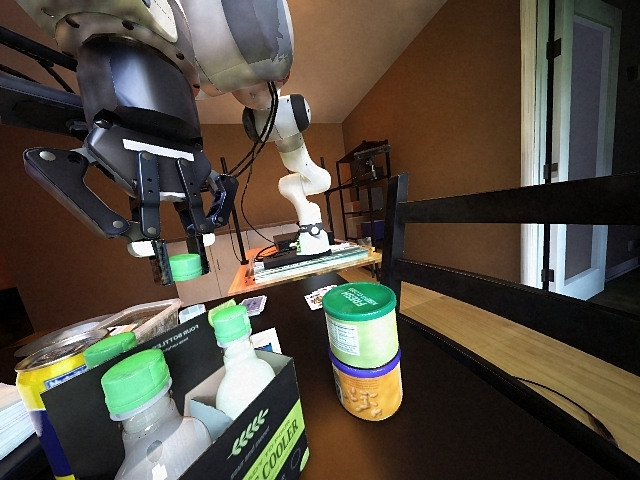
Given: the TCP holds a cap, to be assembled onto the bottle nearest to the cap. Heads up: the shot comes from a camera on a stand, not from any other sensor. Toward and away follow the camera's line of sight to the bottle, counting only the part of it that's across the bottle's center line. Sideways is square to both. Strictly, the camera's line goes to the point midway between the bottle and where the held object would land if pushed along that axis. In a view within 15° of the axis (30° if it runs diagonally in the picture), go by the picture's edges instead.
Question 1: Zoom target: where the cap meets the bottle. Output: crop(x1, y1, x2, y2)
crop(160, 230, 270, 340)
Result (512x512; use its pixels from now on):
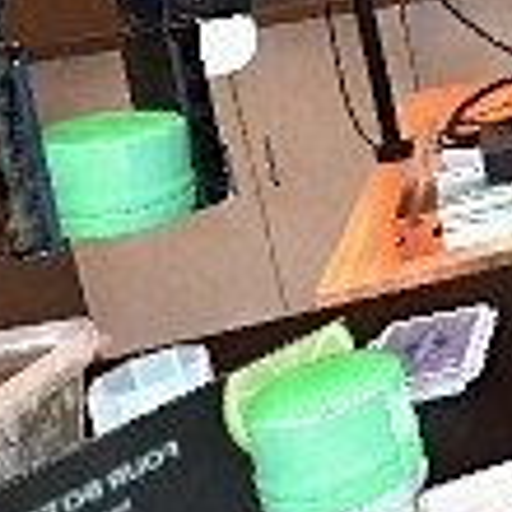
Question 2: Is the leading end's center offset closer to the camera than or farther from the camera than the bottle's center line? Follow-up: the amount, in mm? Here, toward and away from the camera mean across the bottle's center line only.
Unclear from this view: somewhere between 6 mm closer and 6 mm farther. A closer look or another angle would help.
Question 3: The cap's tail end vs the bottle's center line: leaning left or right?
Right
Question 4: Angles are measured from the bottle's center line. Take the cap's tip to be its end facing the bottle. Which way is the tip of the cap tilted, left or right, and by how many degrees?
Left, 6 degrees
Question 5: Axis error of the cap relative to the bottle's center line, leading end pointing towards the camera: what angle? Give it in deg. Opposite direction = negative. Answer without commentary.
-8
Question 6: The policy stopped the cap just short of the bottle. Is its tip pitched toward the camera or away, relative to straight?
Its tip is pitched away from the camera.
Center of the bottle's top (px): (148, 370)
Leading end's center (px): (118, 212)
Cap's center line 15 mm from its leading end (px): (110, 137)
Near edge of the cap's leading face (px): (122, 233)
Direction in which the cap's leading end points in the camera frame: [-0.02, 0.98, 0.18]
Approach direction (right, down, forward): [0.15, 0.98, 0.14]
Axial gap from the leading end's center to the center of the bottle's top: 33 mm
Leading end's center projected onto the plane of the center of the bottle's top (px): (158, 369)
